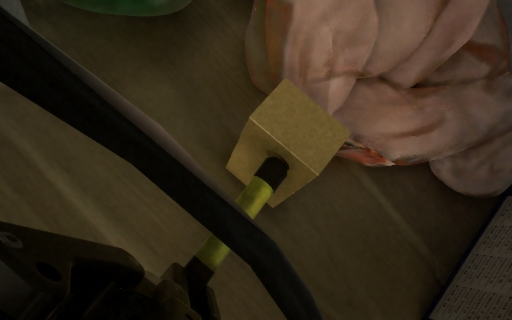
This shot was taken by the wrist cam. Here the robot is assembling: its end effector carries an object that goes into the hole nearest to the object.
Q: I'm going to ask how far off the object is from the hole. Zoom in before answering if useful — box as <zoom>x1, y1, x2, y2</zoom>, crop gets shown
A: <zoom>220, 110, 320, 210</zoom>
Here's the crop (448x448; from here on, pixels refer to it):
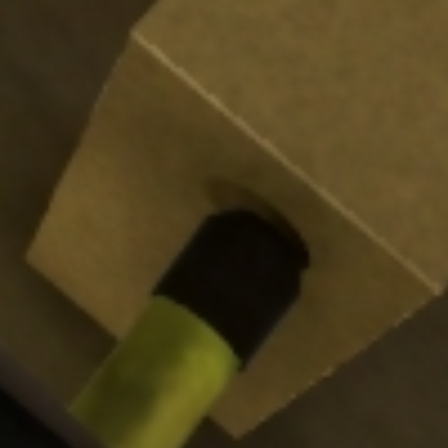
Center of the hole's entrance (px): [257, 222]
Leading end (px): [269, 235]
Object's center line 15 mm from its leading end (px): [183, 338]
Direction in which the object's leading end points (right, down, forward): [0.63, -0.73, 0.26]
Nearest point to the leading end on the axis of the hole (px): [240, 242]
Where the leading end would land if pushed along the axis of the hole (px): [287, 214]
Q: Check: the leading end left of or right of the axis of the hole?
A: Right
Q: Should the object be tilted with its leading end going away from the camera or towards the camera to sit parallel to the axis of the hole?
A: Away
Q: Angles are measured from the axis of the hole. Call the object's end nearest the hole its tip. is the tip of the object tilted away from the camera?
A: no
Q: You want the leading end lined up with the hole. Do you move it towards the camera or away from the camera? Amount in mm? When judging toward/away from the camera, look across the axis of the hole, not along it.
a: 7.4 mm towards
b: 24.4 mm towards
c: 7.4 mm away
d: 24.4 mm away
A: c
